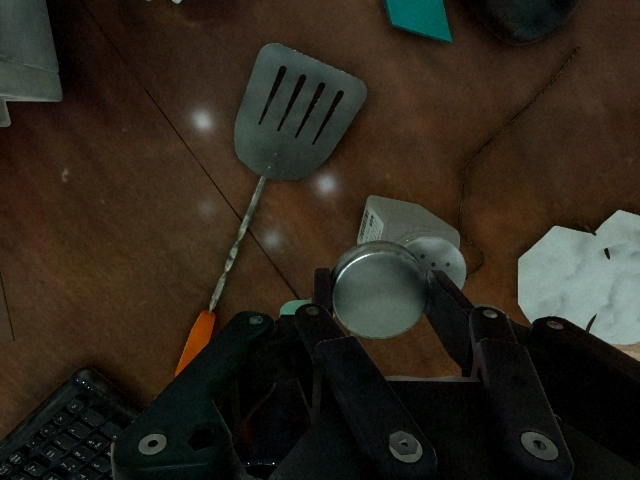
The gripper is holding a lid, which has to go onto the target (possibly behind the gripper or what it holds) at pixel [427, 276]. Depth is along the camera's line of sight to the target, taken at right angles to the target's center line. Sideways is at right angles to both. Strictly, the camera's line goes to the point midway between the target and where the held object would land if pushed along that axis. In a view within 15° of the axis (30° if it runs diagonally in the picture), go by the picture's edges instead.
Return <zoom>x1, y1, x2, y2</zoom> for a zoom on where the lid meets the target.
<zoom>200, 120, 560, 480</zoom>
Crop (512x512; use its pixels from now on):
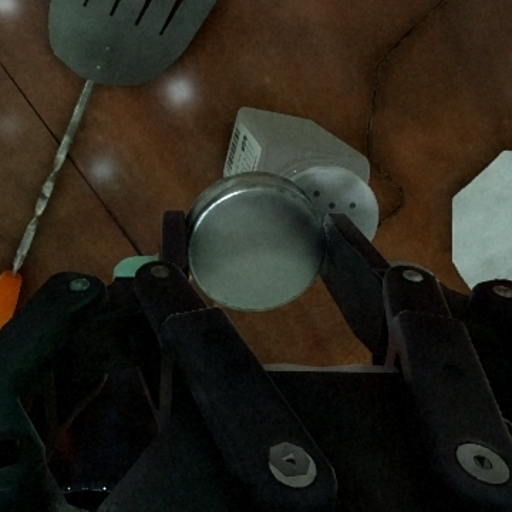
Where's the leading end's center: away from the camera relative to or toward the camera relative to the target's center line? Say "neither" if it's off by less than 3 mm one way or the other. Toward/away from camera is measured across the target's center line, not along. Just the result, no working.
toward
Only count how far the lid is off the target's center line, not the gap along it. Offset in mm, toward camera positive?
15.4 mm
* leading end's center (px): [251, 236]
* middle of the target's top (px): [324, 222]
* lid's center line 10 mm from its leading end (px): [256, 250]
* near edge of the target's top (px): [299, 176]
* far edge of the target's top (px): [347, 265]
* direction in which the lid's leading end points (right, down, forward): [-0.01, -0.31, 0.95]
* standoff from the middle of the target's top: 14.6 mm
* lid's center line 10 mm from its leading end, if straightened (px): [256, 249]
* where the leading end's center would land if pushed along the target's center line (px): [244, 218]
